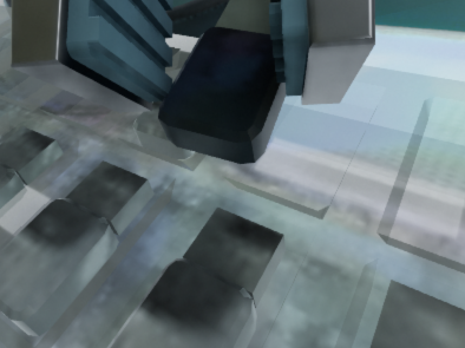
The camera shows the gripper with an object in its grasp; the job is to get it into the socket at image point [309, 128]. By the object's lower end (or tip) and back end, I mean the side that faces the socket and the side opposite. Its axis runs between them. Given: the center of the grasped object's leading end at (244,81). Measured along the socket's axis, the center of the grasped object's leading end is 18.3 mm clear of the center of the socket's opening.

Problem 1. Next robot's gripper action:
Tilt the object's back end 13 degrees away from the camera, pivoting on its lower end. Roll it 8 degrees clockwise, as seen from its back end. Move the object 10 mm right and 8 mm away from the camera. Then slide it straight in.
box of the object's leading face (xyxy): [170, 15, 304, 167]
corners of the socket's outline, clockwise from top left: (298,71), (386,87), (326,213), (221,175)
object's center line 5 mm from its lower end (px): (240,58)
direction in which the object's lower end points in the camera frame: [0.15, 0.60, 0.79]
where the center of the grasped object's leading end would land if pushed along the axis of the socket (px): (257,161)
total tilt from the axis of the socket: 13 degrees
